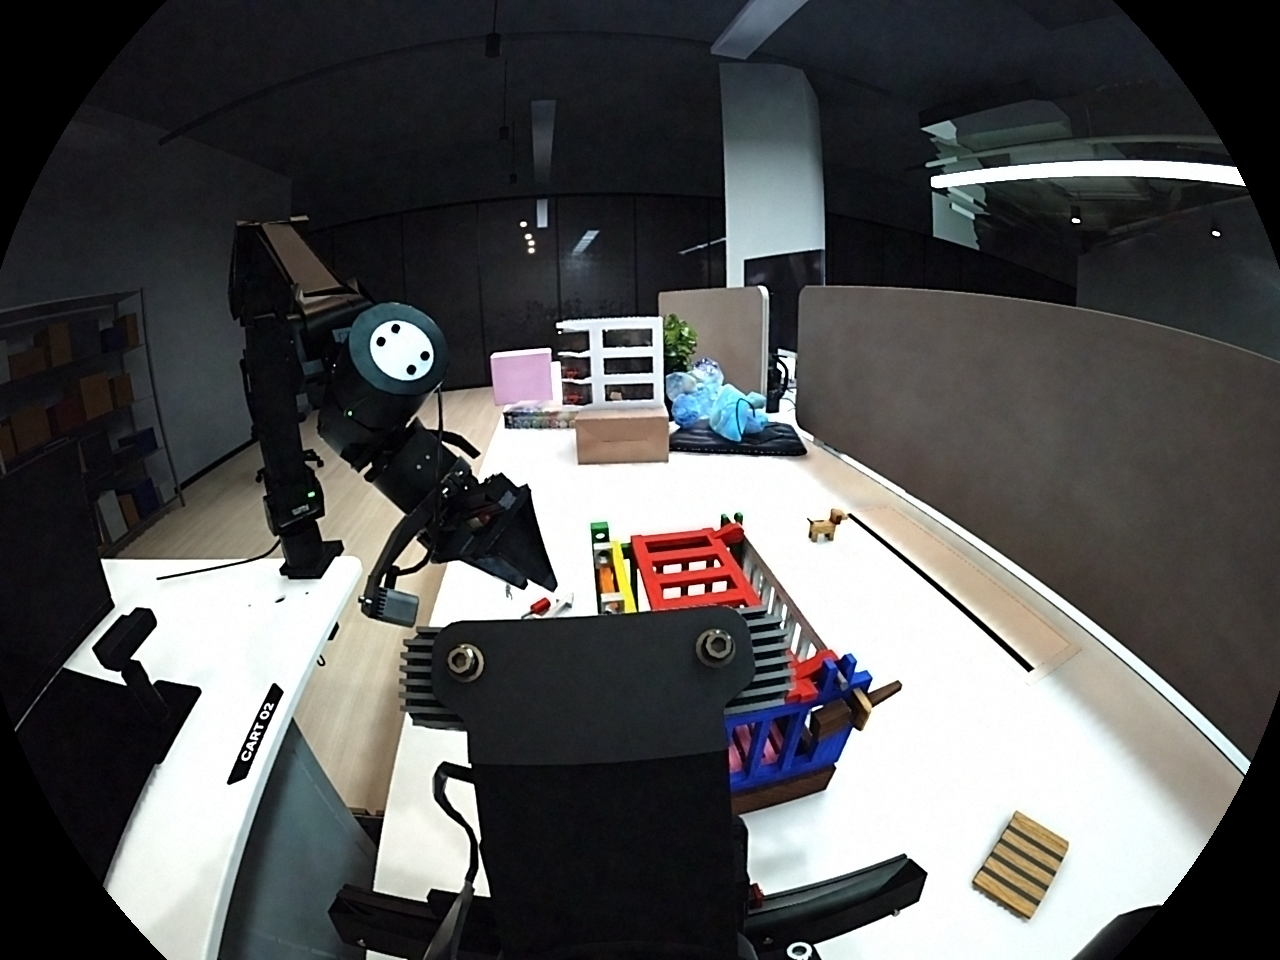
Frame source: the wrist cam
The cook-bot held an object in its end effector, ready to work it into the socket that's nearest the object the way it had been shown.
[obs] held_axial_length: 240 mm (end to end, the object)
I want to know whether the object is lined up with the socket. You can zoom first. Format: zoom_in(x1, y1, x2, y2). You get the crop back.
zoom_in(560, 550, 660, 650)
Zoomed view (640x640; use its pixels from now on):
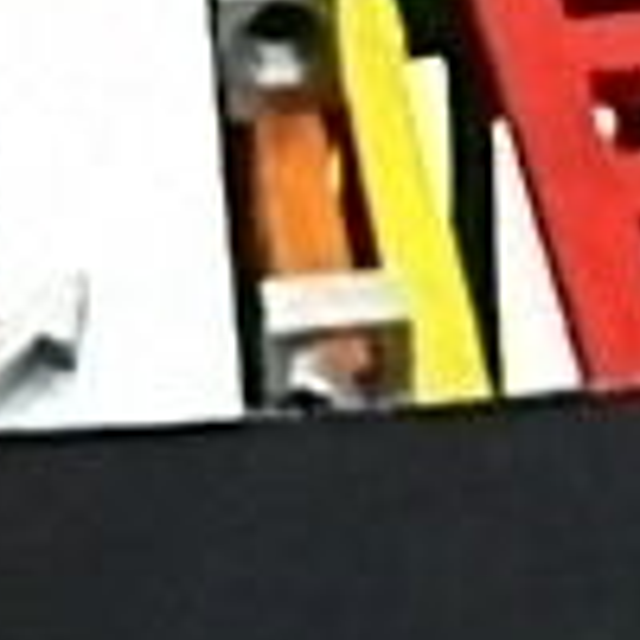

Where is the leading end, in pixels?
(305, 367)

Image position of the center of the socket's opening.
(344, 379)

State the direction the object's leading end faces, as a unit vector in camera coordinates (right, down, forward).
[-0.08, -0.45, 0.89]

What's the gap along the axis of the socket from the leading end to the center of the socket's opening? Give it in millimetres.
3.7 mm

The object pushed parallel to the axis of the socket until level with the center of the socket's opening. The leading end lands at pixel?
(301, 345)

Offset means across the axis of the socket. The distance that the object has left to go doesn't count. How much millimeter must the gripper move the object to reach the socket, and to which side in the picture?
3.5 mm to the right

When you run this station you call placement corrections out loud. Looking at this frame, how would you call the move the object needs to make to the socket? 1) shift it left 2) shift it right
2

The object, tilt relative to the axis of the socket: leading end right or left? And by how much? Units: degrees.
Hard to tell from this view: probably between 18.0° left and 13.0° right. A closer look or another angle would help.

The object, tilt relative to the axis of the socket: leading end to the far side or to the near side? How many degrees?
Hard to tell from this view: somewhere between 18.0° to the near side and 13.0° to the far side. I'd look again from closer, or from another side.

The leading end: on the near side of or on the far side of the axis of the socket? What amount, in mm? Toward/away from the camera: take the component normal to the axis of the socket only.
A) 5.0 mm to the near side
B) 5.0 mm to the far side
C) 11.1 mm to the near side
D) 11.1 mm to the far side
A

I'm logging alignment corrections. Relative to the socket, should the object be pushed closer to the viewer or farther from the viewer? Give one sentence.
It should be pushed farther from the viewer.
